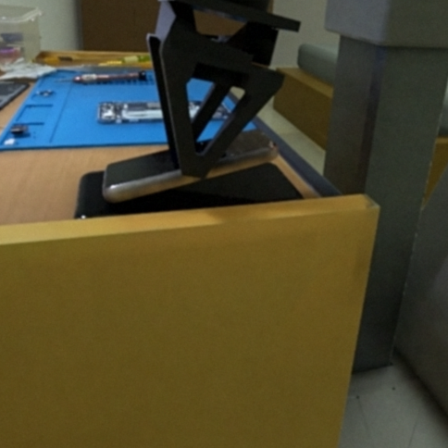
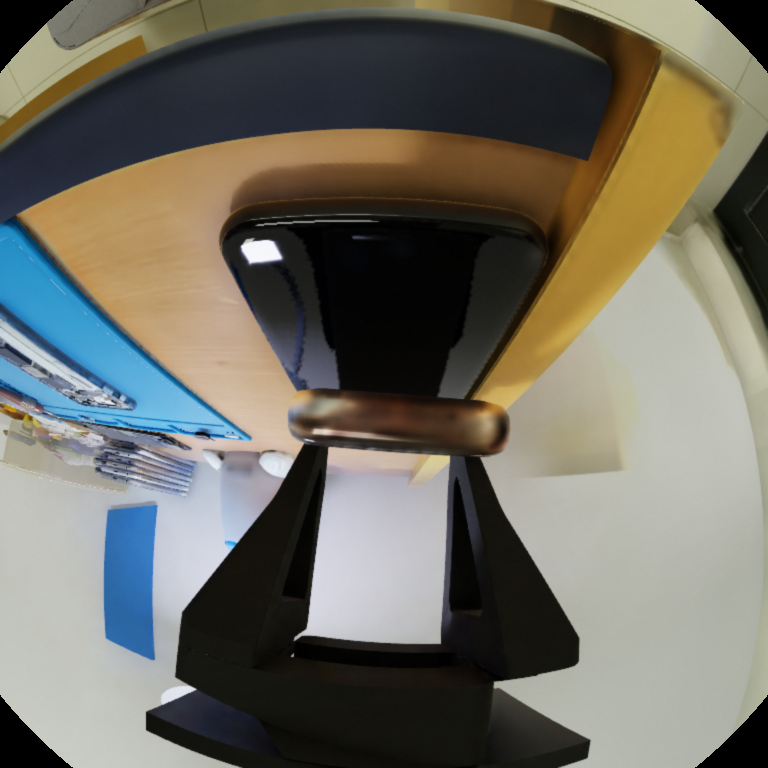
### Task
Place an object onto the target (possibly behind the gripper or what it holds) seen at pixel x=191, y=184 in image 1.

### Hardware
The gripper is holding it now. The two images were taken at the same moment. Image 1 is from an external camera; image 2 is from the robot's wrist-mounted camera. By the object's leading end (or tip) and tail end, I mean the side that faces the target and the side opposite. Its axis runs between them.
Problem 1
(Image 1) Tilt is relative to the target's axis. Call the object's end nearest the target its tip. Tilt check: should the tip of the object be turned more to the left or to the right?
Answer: left
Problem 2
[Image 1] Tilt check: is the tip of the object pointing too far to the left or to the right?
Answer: right
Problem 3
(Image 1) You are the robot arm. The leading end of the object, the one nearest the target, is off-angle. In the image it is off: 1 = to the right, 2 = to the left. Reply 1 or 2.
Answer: 1
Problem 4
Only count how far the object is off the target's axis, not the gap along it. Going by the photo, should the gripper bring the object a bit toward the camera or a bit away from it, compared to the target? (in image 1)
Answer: A bit away from the camera, 4.4 mm.
